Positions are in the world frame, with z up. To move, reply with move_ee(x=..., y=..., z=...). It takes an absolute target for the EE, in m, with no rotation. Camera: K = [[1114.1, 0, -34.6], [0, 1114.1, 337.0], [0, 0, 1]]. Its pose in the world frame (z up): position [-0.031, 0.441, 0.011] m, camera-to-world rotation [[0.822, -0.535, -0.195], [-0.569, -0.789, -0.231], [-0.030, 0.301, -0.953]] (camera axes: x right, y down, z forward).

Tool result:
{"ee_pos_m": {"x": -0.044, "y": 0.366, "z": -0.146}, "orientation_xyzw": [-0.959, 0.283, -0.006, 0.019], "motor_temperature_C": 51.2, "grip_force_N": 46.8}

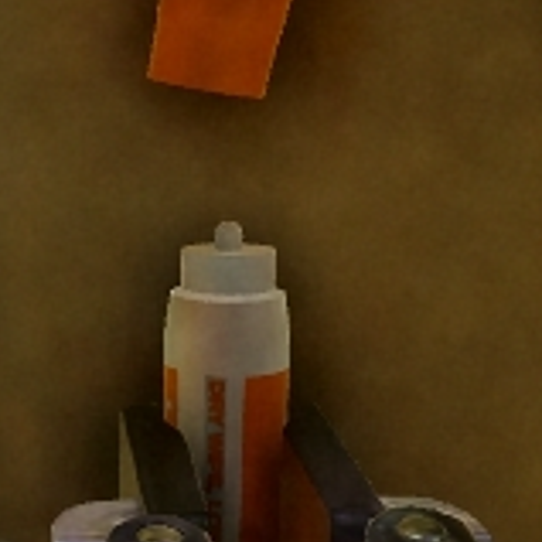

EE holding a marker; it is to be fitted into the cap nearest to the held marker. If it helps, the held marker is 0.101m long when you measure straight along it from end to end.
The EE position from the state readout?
{"x": -0.044, "y": 0.366, "z": -0.146}
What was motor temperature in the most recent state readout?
51.2 C
